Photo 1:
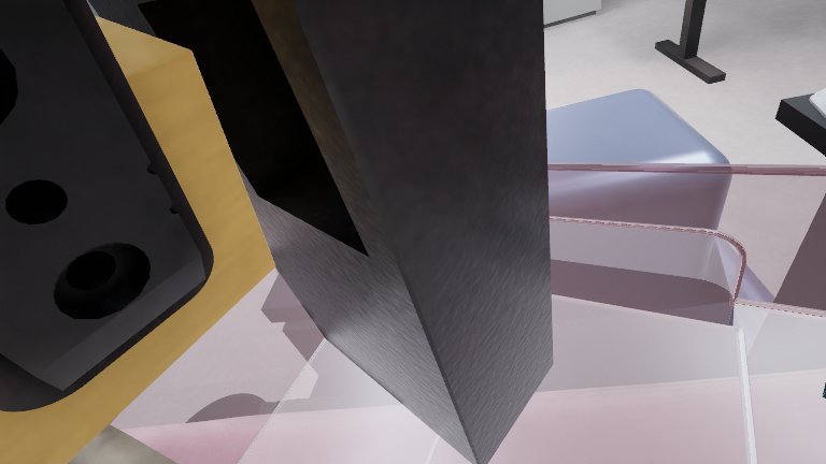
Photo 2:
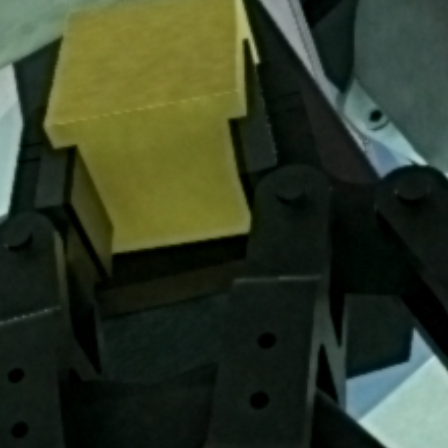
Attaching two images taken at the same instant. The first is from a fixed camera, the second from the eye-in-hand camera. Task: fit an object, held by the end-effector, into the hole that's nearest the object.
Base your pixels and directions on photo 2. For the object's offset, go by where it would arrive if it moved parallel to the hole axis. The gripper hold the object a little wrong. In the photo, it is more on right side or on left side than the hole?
Right side
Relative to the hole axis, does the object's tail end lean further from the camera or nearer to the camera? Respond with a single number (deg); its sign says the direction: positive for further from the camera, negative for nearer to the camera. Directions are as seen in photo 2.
-4
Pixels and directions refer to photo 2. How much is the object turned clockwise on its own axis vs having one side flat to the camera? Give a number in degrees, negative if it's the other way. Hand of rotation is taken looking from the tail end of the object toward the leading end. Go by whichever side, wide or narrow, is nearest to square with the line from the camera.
15
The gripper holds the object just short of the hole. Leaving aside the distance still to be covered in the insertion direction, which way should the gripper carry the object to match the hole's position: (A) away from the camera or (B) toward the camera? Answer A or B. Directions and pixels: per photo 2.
A
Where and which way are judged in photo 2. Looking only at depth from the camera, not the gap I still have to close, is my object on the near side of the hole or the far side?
It's on the near side.
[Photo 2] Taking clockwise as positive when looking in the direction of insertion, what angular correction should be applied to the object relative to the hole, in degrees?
-17°
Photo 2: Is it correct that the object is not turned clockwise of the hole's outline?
No
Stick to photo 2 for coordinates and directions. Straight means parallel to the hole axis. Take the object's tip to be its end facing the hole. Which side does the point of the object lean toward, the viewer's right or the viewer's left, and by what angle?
The viewer's right, 11°
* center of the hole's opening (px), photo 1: x=253, y=131
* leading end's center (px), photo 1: x=159, y=143
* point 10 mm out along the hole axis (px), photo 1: x=193, y=166
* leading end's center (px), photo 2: x=192, y=179
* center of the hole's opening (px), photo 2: x=162, y=216
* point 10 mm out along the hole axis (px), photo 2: x=158, y=180
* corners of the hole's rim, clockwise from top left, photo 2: x=66, y=182, x=221, y=149, x=270, y=252, x=93, y=293
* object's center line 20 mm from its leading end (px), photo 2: x=166, y=108
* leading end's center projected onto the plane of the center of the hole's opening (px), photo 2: x=196, y=217
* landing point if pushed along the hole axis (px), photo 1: x=224, y=108
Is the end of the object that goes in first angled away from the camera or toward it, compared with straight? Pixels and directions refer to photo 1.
away
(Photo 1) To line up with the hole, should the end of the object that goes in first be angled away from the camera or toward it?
toward
